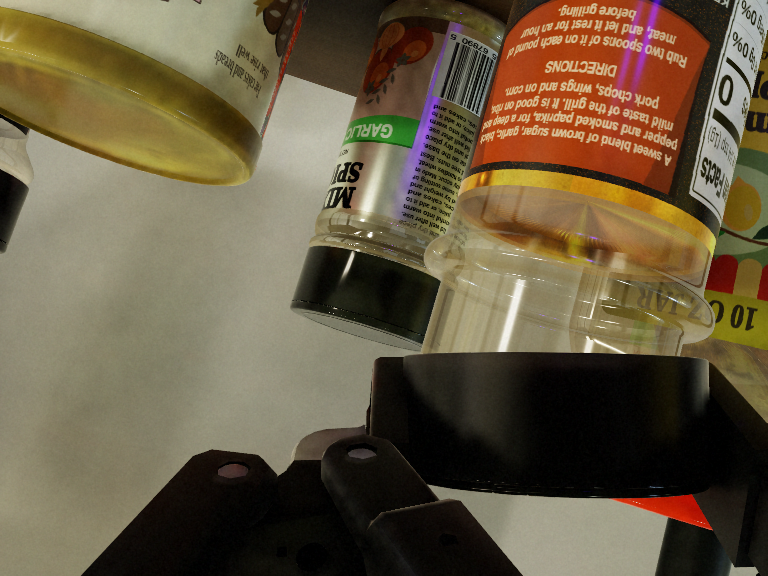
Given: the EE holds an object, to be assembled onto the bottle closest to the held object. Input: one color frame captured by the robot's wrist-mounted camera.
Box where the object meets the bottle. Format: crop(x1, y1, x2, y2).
crop(308, 116, 768, 576)
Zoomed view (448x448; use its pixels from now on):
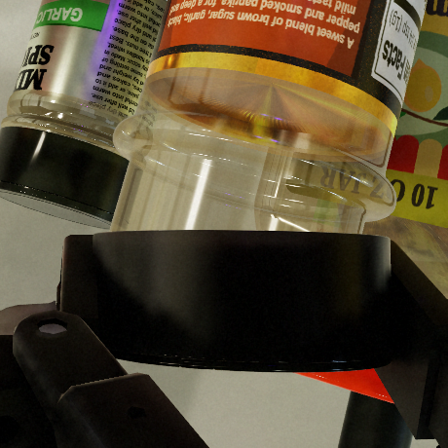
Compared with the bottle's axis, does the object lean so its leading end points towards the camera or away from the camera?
towards
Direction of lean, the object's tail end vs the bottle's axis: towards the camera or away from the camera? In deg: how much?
away, 5 deg
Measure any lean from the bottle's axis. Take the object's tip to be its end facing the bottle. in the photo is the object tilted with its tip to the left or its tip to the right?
left
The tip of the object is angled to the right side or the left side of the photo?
It is angled to the left side.
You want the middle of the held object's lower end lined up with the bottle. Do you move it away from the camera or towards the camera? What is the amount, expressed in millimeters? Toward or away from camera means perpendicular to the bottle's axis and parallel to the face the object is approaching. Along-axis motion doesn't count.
away, 0.5 mm
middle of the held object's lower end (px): (236, 236)
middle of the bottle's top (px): (244, 187)
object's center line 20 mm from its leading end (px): (236, 341)
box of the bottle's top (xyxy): [115, 142, 382, 226]
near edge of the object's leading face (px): (242, 229)
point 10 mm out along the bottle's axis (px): (231, 236)
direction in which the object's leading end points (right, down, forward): [0.02, -0.99, 0.12]
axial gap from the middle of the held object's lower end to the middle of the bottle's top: 9.8 mm
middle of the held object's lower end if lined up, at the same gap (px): (231, 235)
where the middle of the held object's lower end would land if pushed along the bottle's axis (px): (248, 188)
